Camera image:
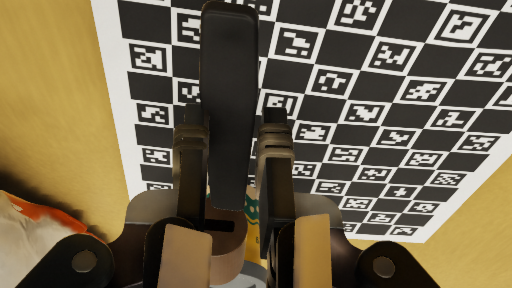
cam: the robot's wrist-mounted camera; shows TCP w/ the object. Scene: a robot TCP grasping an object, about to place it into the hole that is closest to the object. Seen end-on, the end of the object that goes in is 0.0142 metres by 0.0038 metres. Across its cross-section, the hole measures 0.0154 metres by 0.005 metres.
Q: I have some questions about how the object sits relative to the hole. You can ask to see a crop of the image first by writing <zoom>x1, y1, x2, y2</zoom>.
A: <zoom>160, 130, 290, 260</zoom>
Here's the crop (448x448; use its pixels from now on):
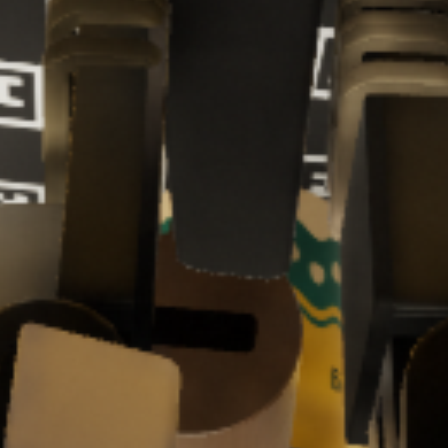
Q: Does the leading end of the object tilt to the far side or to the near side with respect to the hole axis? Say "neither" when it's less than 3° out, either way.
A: neither
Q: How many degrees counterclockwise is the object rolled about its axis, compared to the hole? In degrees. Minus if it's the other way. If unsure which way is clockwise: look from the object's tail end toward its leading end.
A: -2
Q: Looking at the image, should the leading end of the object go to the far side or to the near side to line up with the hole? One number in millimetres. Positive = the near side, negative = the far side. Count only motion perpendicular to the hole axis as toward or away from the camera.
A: 0.6
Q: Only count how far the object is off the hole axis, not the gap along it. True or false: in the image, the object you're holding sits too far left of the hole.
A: False
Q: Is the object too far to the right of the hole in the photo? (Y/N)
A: Y
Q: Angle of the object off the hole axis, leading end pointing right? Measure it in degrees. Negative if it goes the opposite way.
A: 0
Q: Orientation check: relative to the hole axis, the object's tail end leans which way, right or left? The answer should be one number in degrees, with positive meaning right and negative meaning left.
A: 0
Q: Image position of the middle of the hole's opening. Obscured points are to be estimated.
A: (192, 328)
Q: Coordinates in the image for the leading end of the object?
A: (235, 263)
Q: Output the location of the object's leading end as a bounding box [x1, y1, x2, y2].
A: [183, 243, 287, 283]
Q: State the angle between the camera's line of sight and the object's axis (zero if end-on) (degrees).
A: 24°
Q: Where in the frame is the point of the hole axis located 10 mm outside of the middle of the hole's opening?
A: (192, 294)
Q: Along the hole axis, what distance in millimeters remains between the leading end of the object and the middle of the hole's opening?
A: 17.4 mm
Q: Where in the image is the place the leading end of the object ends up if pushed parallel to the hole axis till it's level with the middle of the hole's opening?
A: (233, 323)
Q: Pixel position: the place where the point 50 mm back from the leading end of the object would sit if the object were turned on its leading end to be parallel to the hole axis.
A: (243, 29)
